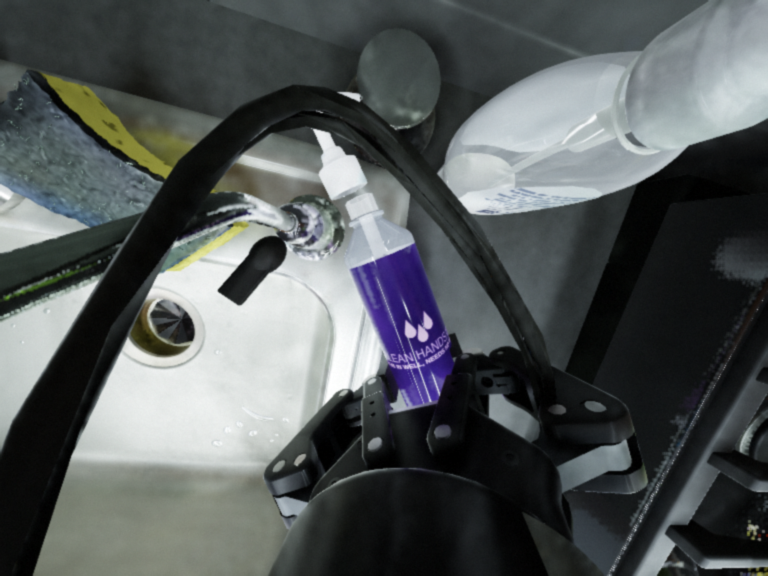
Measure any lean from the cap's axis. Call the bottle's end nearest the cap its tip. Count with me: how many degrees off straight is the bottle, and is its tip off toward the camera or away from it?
6.1 degrees, away from the camera.
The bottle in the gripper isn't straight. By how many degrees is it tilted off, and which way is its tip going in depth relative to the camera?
6.1°, tip away from the camera
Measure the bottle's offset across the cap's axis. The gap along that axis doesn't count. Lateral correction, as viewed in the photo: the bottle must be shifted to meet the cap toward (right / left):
Left
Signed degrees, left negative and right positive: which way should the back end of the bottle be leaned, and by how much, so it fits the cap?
+3.2°
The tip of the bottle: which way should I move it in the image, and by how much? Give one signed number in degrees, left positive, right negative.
3.2°
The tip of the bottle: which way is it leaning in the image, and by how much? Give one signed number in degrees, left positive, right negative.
-3.2°
